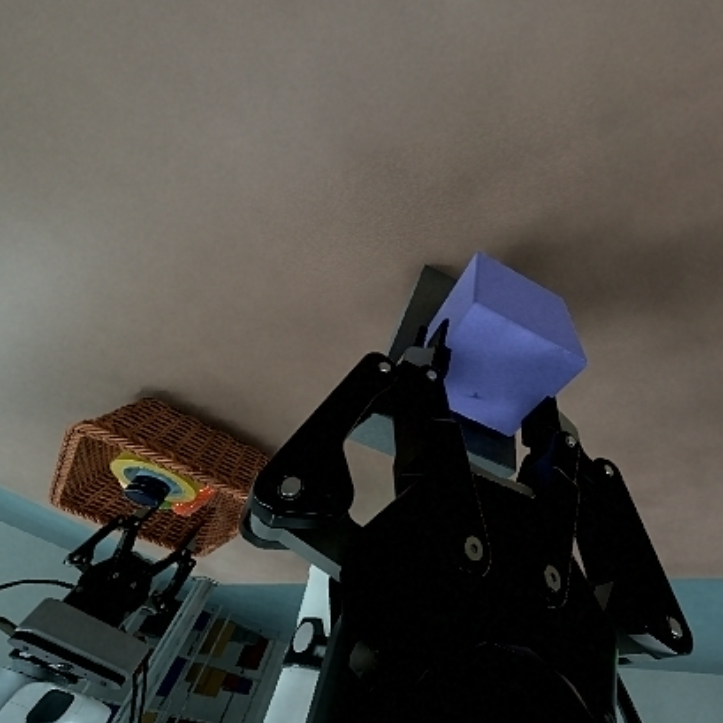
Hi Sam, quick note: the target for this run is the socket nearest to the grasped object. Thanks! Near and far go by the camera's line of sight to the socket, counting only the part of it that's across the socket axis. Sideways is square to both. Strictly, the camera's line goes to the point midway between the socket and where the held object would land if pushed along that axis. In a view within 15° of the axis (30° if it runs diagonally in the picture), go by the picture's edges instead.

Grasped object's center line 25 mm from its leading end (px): (488, 349)
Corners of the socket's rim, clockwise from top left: (420, 324), (499, 362), (499, 441), (396, 397)
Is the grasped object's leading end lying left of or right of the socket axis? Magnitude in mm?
4 mm right
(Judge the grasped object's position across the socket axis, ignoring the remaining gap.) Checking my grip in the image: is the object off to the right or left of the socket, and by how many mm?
Right, 4 mm
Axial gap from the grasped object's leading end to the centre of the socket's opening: 4 mm
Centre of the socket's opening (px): (455, 377)
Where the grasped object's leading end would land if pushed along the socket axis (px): (462, 380)
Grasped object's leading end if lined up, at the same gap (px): (459, 373)
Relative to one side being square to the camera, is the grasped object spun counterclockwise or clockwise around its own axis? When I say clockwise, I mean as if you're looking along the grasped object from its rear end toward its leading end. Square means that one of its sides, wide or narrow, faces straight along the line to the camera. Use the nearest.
Counterclockwise
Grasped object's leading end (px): (465, 376)
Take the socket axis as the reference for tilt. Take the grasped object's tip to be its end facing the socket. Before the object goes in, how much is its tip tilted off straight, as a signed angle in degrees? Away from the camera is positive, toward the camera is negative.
-4°
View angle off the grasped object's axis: 52°
